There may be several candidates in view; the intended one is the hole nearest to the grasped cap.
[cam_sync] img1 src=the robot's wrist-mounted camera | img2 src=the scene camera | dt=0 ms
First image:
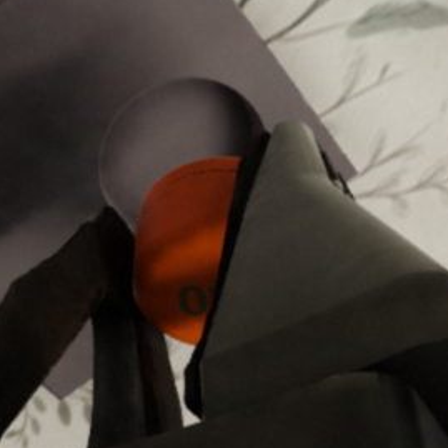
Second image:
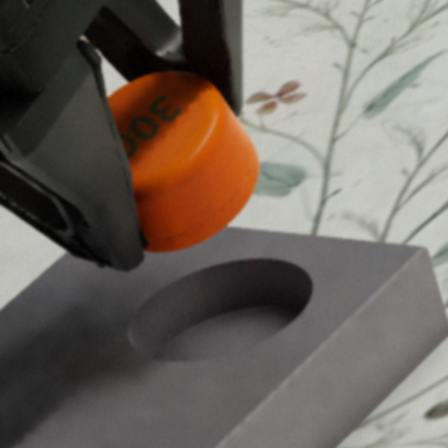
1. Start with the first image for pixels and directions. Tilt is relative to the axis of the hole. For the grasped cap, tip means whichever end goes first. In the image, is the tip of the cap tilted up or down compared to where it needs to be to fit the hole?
up

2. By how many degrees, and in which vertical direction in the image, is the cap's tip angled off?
16° up

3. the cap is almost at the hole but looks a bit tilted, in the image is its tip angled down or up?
its tip is angled up.

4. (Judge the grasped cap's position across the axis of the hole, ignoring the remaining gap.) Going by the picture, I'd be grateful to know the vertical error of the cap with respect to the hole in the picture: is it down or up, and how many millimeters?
Down, 2.1 mm

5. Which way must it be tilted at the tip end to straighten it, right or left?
left

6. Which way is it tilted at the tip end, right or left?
right
